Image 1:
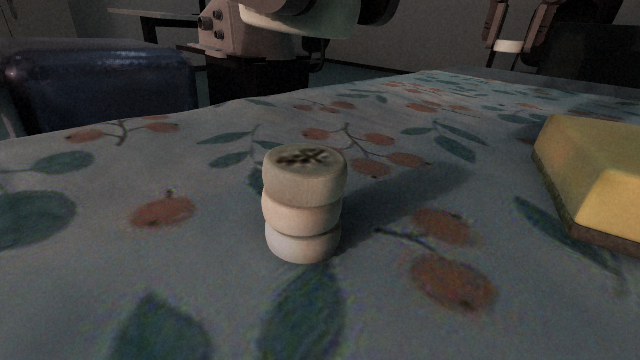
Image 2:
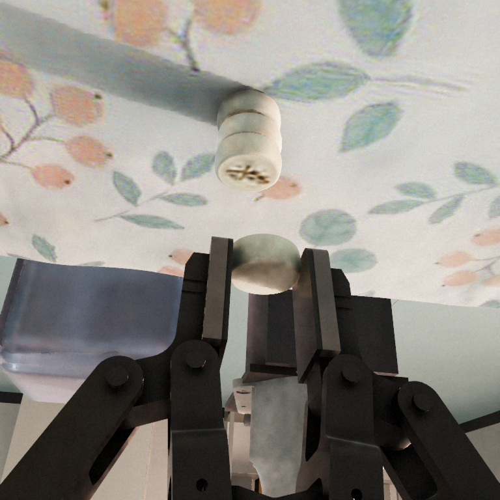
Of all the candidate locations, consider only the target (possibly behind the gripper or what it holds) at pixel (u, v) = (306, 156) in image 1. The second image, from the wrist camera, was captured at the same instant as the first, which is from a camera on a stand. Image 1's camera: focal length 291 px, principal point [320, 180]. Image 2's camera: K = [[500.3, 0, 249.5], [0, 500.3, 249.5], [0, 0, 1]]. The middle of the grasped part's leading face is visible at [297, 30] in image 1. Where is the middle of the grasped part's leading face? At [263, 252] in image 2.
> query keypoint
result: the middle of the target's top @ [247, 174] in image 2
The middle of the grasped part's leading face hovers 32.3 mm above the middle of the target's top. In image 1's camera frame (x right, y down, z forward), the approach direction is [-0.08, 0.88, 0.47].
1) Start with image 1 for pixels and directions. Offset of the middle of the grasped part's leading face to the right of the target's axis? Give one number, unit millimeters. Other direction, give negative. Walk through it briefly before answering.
Leading end at [297, 30], target at [306, 156]
Gap along the axis ≈ 32.3 mm
Pushed straight on, it lands at [292, 164]
Its miss has a component of 13.0 px to the left
Scale that way ≈ 3.61 px/mm
Offset = 13.0 / 3.61 = 3.6 mm
=> -3.6
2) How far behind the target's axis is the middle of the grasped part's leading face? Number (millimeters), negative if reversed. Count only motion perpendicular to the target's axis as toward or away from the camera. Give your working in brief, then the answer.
Image 1: leading end at [297, 30], target at [306, 156]
Image 2: leading end at [263, 252], target at [247, 174]
Let g be the gap along the axis, d the offset away from image 1's camera, and s the offset to the right in image 1
s ≈ -3.6 mm
In image 1 it looks 27.2 mm out along the axis: 0.91 g + 0.41 d + 0.01 s = 27.2
In image 2 it looks 6.7 mm across the axis (right is positive): -0.85 d - 0.53 s = 6.7
Solving: g = 32.5 mm, d = -5.6 mm
=> -5.6
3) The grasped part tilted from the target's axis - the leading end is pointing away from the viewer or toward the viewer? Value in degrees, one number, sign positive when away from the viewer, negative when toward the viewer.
3
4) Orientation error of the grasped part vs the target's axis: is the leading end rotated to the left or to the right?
left
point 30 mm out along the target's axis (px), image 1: [313, 41]
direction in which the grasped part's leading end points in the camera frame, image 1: [-0.14, 0.85, 0.51]
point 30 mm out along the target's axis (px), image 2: [243, 245]
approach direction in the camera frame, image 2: [0.04, -0.87, 0.49]
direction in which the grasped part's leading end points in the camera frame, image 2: [0.03, -0.83, 0.55]
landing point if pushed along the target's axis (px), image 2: [265, 175]
